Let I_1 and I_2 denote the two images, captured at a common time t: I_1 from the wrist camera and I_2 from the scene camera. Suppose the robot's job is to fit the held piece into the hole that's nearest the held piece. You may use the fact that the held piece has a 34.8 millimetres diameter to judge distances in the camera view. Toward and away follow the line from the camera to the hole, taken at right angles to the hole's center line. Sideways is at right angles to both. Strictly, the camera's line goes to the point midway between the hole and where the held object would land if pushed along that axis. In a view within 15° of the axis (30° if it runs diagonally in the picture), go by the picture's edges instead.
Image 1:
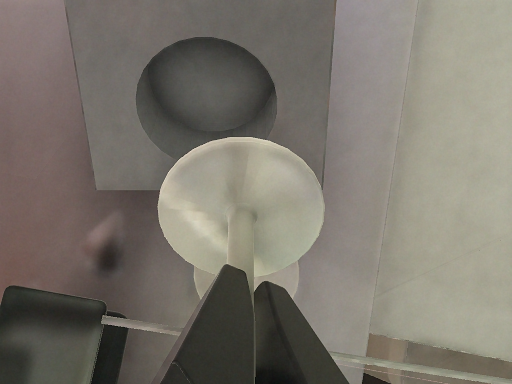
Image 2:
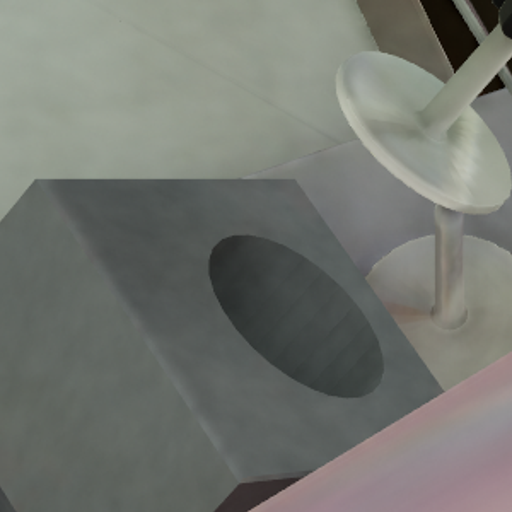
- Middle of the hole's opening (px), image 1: [206, 106]
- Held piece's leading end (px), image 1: [241, 209]
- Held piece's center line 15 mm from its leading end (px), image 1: [240, 253]
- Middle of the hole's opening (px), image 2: [297, 315]
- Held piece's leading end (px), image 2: [420, 136]
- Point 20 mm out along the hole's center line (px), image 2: [368, 235]
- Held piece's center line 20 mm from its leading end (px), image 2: [494, 52]
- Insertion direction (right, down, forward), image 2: [-0.61, 0.65, 0.46]
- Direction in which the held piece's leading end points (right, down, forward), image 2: [-0.60, 0.65, 0.46]
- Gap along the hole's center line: 34 mm
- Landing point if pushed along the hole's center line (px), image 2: [299, 272]
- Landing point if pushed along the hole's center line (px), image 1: [243, 135]

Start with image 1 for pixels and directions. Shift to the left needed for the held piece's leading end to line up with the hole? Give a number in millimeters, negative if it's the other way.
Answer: 10

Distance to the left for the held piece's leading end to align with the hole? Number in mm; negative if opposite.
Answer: 10

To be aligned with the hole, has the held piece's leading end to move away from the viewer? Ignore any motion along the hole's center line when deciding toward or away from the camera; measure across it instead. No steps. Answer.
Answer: No
